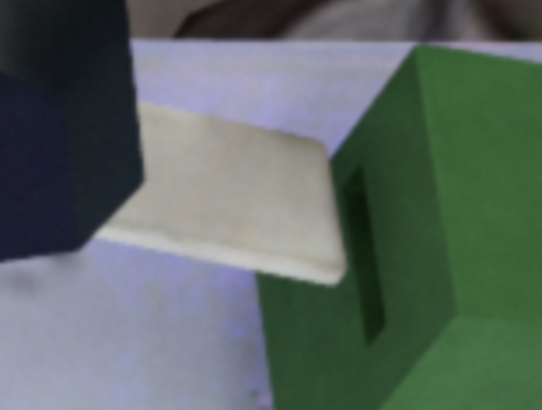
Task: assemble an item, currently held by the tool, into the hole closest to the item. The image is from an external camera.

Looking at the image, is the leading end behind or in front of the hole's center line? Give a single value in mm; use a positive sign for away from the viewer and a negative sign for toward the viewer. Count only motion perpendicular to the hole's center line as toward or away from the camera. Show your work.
Leading end at (333, 213), hole at (364, 255)
Gap along the axis ≈ 5.7 mm
Pushed straight in, it lands at (383, 221)
Its miss has a component of 14.6 px toward the viewer
Scale that way ≈ 4.04 px/mm
Offset = 14.6 / 4.04 = 3.6 mm
Final answer: -3.6
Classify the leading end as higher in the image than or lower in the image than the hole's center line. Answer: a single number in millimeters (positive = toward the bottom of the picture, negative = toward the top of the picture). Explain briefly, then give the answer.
Leading end at (333, 213), hole at (364, 255)
Gap along the axis ≈ 5.7 mm
Pushed straight in, it lands at (383, 221)
Its miss has a component of 36.7 px toward the top of the picture
Scale that way ≈ 9.75 px/mm
Offset = 36.7 / 9.75 = 3.8 mm
Final answer: -3.8
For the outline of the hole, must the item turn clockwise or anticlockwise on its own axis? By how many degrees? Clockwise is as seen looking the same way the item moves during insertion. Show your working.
Across its leading end, its midline runs from (321, 146) to (345, 282)
Matched to the hole, that would run from (325, 141) to (342, 286)
So it's rolled about 5° anticlockwise
Final answer: 5 degrees clockwise
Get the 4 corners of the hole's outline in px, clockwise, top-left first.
(361, 161), (386, 325), (366, 349), (342, 187)
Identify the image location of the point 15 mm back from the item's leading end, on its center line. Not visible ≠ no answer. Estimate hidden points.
(201, 185)
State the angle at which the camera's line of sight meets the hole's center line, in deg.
66
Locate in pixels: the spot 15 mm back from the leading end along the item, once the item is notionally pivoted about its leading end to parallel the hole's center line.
(199, 193)
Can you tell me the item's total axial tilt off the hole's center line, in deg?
3
